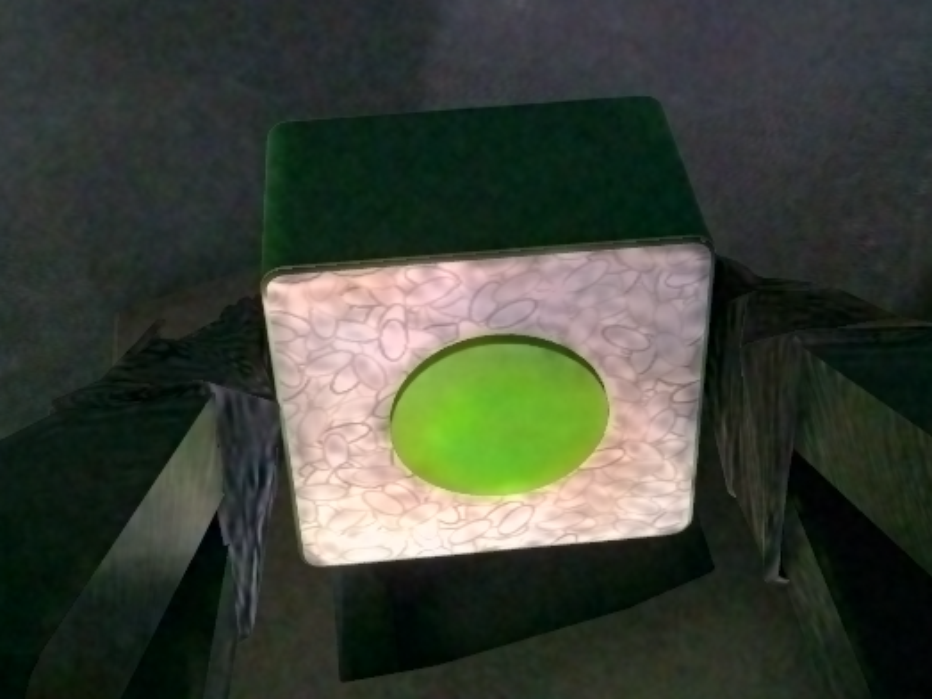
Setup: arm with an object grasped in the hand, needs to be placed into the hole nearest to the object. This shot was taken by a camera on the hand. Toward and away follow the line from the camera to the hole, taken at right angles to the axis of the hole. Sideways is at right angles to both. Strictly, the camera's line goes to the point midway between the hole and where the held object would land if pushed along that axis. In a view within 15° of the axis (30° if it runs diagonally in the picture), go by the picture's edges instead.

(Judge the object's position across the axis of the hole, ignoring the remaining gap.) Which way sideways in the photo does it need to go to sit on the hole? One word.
left

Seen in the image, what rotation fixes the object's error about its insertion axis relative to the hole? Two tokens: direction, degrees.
anticlockwise 2

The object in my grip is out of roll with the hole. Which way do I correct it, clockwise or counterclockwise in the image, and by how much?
Counterclockwise, by 2°.

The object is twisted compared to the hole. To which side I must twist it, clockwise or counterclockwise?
Counterclockwise

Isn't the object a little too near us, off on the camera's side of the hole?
Yes

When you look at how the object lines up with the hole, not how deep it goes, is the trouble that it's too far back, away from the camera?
No

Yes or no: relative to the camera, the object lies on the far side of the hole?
No

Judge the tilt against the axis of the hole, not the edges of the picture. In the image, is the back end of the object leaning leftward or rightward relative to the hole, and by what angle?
Rightward, 17°

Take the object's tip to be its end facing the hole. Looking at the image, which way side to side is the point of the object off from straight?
Left

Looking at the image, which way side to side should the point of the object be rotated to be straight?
Right
